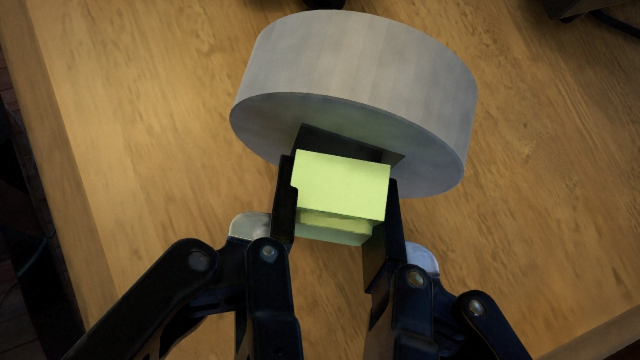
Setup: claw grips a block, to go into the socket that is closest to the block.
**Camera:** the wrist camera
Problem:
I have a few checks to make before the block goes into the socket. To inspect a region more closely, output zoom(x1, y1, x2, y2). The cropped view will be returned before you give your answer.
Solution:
zoom(260, 20, 490, 250)
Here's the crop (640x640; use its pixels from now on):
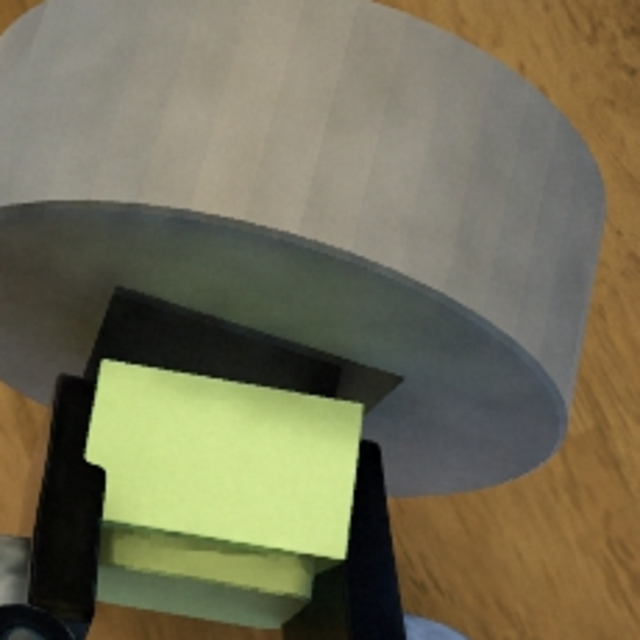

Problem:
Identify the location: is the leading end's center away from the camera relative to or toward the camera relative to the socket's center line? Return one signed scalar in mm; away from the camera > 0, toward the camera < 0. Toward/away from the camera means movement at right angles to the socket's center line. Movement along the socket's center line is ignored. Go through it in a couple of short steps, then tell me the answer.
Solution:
Leading end at [218, 419], socket at [229, 378]
Gap along the axis ≈ 6.8 mm
Pushed straight in, it lands at [230, 372]
Its miss has a component of 6.6 px toward the camera
Scale that way ≈ 2.7 px/mm
Offset = 6.6 / 2.7 = 2.4 mm
Answer: -2.4

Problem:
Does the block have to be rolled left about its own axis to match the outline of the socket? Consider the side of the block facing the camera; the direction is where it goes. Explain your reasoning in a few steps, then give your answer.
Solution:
Across its leading end, its midline runs from [97, 399] to [338, 440]
Matched to the socket, that would run from [98, 395] to [335, 443]
So it's rolled about 5° left
Answer: No

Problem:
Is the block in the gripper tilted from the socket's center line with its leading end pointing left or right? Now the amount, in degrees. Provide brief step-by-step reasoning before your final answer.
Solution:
Leading end at [218, 419]
20 mm back along its center line: [195, 569]
If it were straight, that would be at [179, 565]
The difference has a component of 17.4 px right
At about 7.97 px/mm, that's 17.4 / 7.97 = 2.2 mm
Its rear end leans asin(2.2 / 20) = 6° that way, so its leading end points left
Answer: Left, 6 deg

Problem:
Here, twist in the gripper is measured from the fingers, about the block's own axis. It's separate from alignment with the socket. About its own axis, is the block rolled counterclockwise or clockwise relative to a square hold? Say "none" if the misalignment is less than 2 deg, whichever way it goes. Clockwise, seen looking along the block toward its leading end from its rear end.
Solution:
Counterclockwise

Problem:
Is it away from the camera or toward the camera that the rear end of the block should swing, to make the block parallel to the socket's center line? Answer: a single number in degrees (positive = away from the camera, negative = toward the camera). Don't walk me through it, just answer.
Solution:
-1

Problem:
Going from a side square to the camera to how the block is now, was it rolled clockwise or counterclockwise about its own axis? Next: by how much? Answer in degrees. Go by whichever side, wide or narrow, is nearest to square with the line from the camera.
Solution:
Clockwise, 4 deg

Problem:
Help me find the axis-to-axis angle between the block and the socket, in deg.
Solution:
6 deg
